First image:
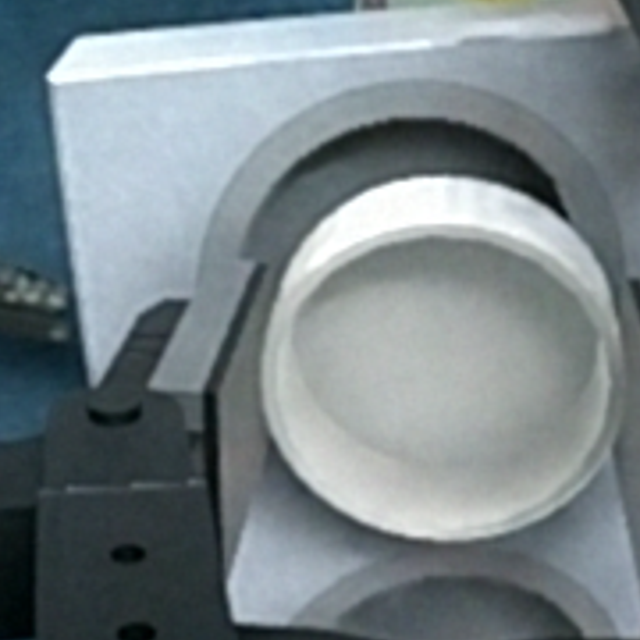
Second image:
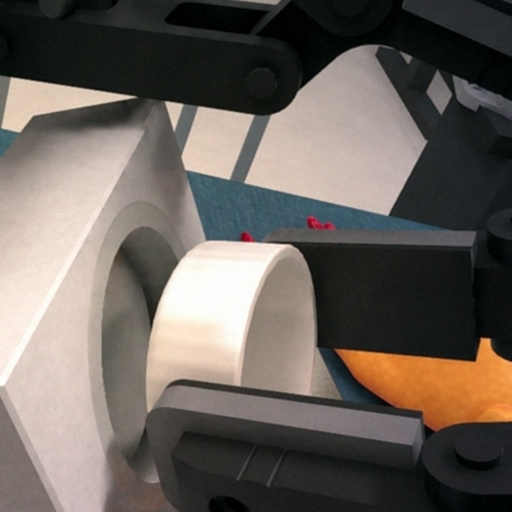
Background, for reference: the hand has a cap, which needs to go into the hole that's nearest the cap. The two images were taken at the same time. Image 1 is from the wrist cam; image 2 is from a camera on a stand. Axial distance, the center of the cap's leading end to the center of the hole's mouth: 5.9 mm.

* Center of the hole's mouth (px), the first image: (415, 292)
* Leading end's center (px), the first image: (445, 330)
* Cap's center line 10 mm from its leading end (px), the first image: (443, 368)
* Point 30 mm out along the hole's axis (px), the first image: (448, 388)
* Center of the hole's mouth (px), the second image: (155, 352)
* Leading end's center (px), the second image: (195, 353)
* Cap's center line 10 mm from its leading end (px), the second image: (249, 362)
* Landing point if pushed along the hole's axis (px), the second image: (163, 354)
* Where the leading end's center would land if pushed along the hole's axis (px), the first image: (439, 313)
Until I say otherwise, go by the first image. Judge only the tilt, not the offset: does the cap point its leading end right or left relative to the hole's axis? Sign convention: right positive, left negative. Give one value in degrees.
10
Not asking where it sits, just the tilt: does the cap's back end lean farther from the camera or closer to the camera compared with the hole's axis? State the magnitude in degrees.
2° farther
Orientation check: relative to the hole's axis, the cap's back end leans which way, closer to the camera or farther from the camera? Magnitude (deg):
2° farther
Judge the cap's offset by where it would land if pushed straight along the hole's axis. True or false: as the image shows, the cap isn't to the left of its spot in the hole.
True
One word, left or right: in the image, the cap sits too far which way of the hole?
right
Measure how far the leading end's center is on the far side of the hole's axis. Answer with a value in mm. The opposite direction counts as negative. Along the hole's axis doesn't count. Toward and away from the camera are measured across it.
4
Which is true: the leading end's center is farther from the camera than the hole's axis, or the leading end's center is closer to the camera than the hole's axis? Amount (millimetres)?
4 mm farther
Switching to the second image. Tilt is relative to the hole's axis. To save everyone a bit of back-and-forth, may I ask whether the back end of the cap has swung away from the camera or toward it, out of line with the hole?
Toward
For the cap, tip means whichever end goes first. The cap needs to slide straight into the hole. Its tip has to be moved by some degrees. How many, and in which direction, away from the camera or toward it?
4 degrees, toward the camera.
